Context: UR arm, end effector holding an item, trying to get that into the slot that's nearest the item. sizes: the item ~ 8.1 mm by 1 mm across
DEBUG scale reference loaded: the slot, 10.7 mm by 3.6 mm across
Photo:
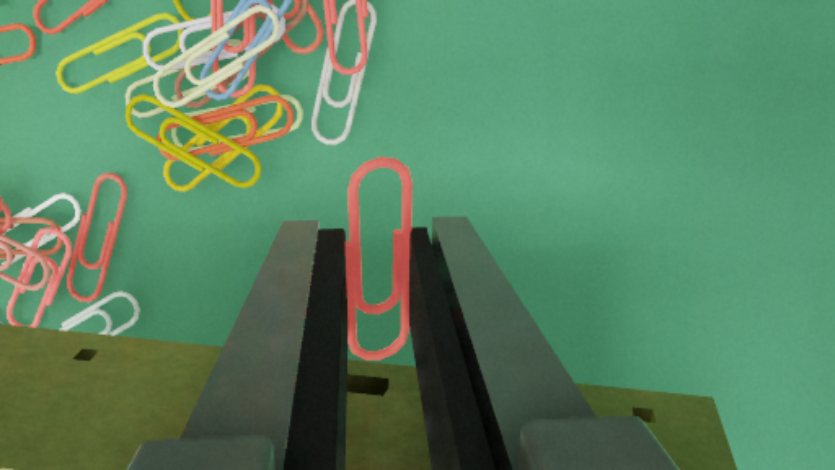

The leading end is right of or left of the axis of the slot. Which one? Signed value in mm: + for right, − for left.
4.0

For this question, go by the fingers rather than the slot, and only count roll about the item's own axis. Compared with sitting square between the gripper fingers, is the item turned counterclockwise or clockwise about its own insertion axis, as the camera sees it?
Counterclockwise

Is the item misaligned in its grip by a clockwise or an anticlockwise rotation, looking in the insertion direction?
Anticlockwise

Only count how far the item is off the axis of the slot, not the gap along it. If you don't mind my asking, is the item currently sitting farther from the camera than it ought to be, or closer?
closer

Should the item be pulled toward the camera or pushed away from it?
pushed

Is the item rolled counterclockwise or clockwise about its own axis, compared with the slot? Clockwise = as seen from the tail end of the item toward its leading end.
counterclockwise

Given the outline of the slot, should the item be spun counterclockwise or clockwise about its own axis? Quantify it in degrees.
29 degrees clockwise

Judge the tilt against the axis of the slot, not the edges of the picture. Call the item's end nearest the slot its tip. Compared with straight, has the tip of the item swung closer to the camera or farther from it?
farther

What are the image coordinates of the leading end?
(379, 359)

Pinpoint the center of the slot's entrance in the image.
(349, 383)

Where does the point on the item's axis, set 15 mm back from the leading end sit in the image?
(377, 258)

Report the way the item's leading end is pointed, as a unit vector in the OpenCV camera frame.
[-0.02, 0.85, 0.52]

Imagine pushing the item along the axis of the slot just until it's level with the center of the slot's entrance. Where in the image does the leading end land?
(380, 396)
